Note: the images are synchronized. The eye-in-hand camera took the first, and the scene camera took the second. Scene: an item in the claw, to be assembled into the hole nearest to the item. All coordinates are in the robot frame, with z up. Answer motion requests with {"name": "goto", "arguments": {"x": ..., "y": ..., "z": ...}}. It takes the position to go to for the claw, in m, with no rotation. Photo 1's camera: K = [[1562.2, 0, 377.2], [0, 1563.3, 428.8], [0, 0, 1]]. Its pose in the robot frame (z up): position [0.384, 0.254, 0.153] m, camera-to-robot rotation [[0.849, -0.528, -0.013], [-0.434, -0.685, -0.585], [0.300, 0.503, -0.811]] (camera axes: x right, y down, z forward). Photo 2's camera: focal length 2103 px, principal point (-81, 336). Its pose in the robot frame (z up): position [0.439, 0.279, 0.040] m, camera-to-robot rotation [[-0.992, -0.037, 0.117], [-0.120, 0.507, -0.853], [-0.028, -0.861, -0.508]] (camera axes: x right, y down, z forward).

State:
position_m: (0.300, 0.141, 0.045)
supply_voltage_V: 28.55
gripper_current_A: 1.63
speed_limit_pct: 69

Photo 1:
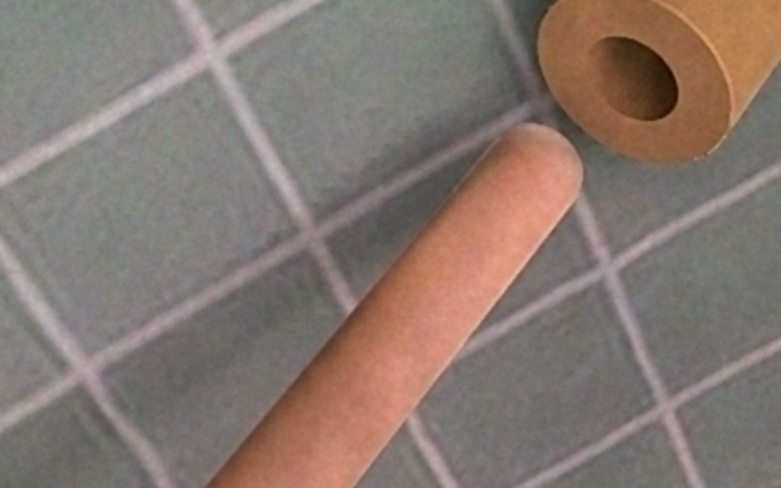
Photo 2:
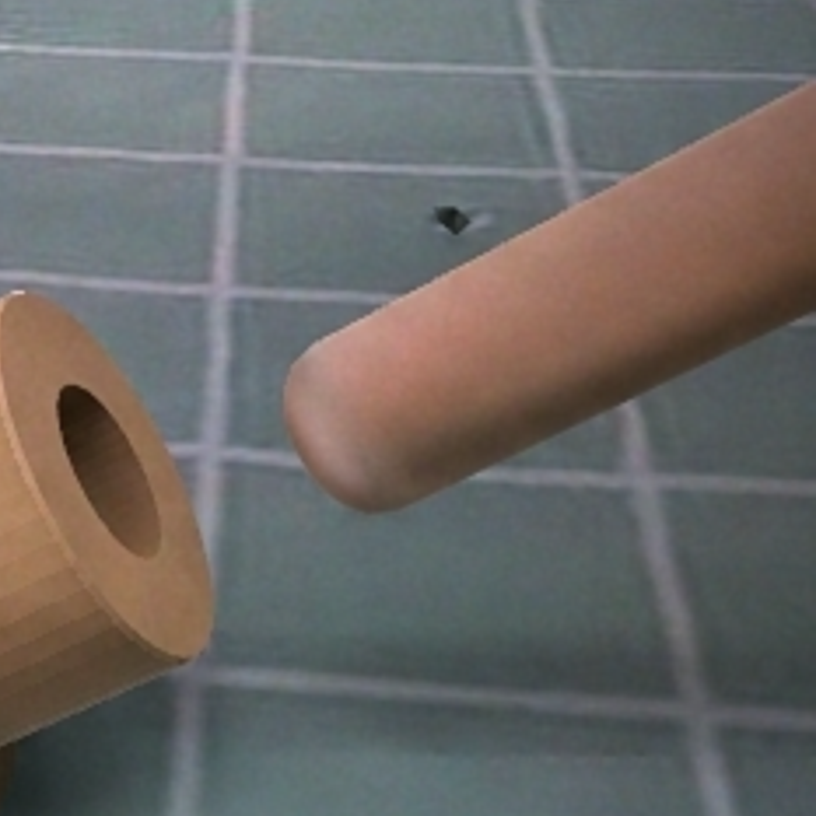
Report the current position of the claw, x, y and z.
(0.300, 0.141, 0.045)

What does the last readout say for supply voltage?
28.55 V

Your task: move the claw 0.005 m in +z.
{"name": "goto", "arguments": {"x": 0.300, "y": 0.141, "z": 0.050}}
